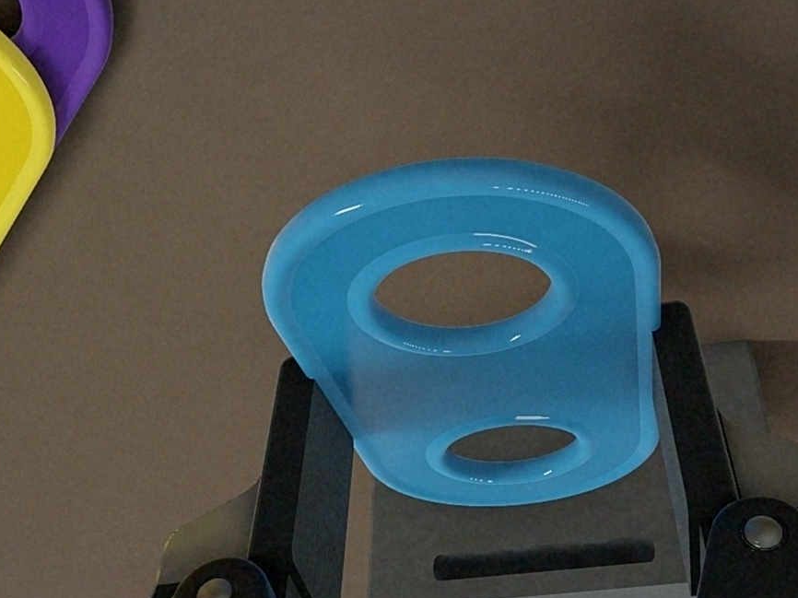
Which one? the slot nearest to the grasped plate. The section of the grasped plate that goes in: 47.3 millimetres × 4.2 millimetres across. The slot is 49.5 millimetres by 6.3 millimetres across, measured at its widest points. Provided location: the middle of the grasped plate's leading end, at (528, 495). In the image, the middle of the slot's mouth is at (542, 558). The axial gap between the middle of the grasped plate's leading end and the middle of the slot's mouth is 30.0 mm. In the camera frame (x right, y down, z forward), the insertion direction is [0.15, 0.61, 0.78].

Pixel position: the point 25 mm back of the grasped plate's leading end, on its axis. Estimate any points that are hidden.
(512, 446)
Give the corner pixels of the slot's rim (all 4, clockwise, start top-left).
(433, 555), (653, 534), (656, 561), (432, 581)
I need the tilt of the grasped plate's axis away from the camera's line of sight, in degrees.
21
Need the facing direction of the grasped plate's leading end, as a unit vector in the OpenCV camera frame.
[0.15, 0.49, 0.86]
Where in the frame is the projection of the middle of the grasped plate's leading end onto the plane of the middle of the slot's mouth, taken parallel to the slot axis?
(544, 559)
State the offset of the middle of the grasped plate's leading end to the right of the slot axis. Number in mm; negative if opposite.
0.4
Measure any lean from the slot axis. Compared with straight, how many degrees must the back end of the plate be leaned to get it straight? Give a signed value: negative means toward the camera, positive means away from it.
+8°
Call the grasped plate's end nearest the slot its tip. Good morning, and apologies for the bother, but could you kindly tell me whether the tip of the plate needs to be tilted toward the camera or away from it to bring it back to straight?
Toward
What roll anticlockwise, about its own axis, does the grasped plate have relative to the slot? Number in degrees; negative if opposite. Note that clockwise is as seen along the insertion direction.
1
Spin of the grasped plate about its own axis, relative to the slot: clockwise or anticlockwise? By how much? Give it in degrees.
1° anticlockwise
